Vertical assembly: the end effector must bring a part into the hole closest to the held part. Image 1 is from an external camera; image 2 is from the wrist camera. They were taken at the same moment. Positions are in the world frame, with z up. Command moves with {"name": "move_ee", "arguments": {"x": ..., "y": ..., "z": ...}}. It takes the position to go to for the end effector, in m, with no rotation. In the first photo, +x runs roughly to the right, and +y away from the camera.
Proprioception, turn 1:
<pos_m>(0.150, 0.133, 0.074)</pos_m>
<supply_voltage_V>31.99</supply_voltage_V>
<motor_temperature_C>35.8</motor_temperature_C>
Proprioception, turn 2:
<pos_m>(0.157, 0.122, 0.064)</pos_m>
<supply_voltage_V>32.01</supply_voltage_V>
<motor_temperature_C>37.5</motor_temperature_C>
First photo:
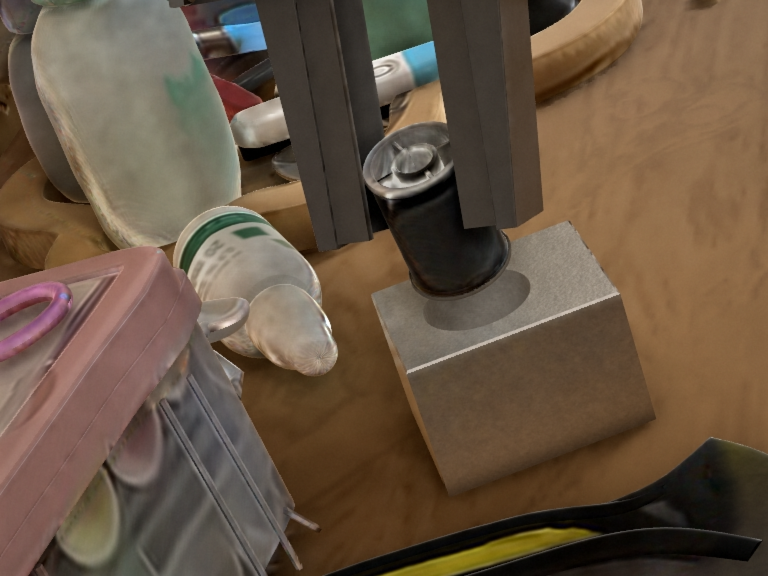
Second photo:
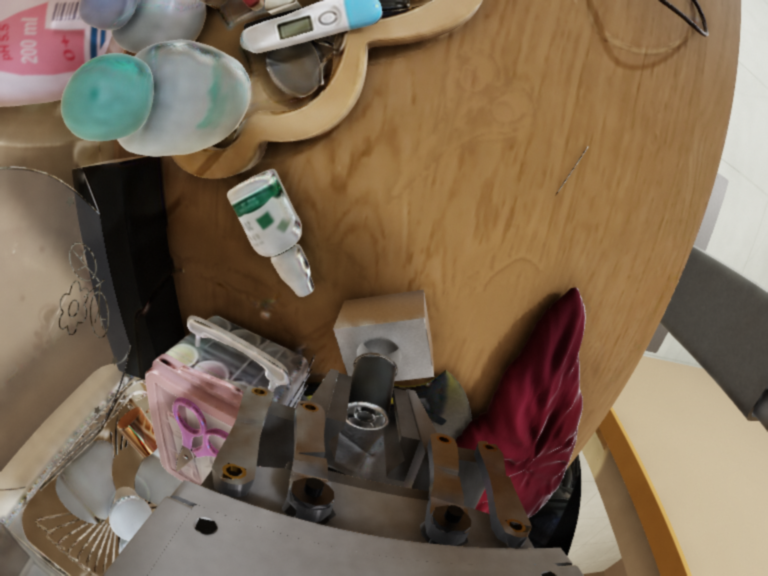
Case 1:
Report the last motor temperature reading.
37.5 C

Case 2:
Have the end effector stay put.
{"name": "move_ee", "arguments": {"x": 0.157, "y": 0.122, "z": 0.064}}

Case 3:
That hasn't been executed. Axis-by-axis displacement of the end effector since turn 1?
(0.007, -0.011, -0.010)
